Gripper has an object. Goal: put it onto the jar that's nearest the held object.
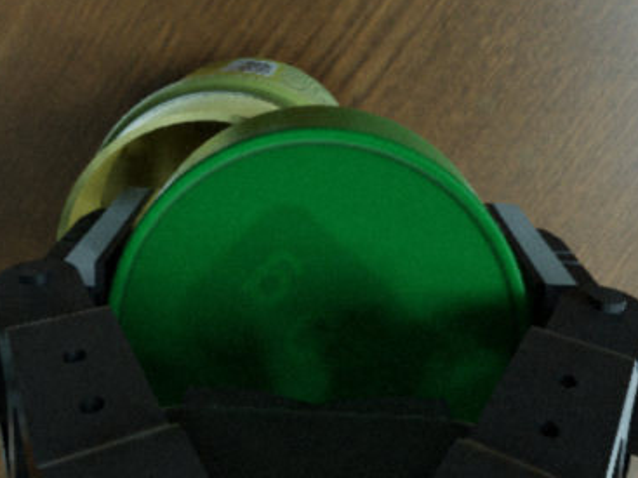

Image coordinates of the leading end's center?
[317, 285]

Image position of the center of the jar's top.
[208, 262]

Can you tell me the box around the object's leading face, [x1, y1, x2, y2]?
[138, 106, 499, 459]

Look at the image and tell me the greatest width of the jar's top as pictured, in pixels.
311 px

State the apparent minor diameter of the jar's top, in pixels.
291 px

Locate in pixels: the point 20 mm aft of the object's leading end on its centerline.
[316, 333]

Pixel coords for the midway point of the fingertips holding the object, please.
[319, 237]

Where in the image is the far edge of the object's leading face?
[278, 456]

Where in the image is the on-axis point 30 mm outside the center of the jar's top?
[175, 341]

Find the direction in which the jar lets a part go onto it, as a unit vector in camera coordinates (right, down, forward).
[0.02, -0.12, 0.99]

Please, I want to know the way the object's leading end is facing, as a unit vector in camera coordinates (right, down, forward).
[0.02, -0.06, 1.00]

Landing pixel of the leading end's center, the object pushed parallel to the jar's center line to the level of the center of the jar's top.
[318, 269]

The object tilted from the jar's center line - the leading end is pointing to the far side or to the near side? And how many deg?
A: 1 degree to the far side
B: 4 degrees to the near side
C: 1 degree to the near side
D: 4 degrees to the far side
D

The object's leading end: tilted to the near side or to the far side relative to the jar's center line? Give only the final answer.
far side
